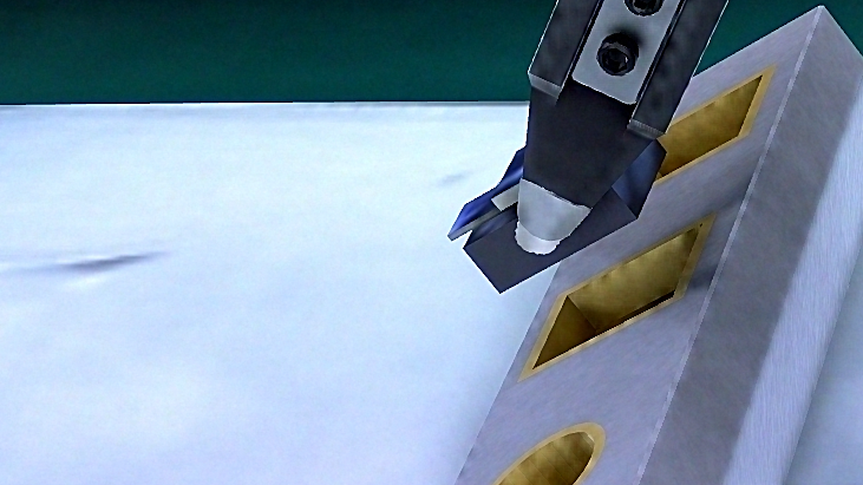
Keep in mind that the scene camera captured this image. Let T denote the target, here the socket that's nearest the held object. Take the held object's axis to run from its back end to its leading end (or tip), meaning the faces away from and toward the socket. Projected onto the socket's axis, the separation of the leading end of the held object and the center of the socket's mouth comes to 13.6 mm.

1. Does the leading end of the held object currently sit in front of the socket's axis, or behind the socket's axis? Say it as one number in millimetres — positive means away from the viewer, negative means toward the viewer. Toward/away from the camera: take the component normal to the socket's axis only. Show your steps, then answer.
Leading end at (583, 222), socket at (617, 296)
Gap along the axis ≈ 13.6 mm
Pushed straight in, it lands at (639, 290)
Its miss has a component of 9.4 px toward the viewer
Scale that way ≈ 2.2 px/mm
Offset = 9.4 / 2.2 = 4.3 mm
Final answer: -4.3
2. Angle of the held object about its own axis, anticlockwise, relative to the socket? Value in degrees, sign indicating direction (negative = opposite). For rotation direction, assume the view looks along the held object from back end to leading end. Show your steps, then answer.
Across its leading end, its midline runs from (517, 259) to (652, 185)
Matched to the socket, that would run from (517, 258) to (652, 185)
So it's rolled about 1° anticlockwise
Final answer: 1
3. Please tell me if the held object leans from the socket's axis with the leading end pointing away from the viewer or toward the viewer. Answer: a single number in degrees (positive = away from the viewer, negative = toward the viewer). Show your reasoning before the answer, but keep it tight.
Leading end at (583, 222)
10 mm back along its center line: (542, 171)
If it were straight, that would be at (542, 171)
The difference has a component of 0.1 px away from the viewer
At about 1.88 px/mm, that's 0.1 / 1.88 = 0.1 mm
Its back end leans asin(0.1 / 10) = 1° that way, so its leading end points toward the viewer
Final answer: -1
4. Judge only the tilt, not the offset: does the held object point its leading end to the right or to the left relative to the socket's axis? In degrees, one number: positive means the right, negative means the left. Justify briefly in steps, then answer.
Leading end at (583, 222)
10 mm back along its center line: (542, 171)
If it were straight, that would be at (542, 171)
The difference has a component of 0.5 px to the right
At about 6.88 px/mm, that's 0.5 / 6.88 = 0.1 mm
Its back end leans asin(0.1 / 10) = 1° that way, so its leading end points to the left
Final answer: -1
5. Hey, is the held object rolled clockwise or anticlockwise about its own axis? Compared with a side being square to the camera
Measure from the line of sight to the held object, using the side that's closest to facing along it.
clockwise
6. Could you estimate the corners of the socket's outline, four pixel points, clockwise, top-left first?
(567, 295), (702, 223), (672, 297), (532, 369)
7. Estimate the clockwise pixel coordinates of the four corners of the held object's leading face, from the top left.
(533, 226), (667, 152), (637, 219), (499, 293)
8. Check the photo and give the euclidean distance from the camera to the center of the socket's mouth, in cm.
40.5 cm
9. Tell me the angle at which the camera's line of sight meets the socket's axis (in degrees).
71
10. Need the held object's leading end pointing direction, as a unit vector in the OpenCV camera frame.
[0.60, 0.75, 0.26]
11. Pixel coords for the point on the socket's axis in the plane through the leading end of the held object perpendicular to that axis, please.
(562, 228)
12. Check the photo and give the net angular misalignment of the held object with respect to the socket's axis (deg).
1
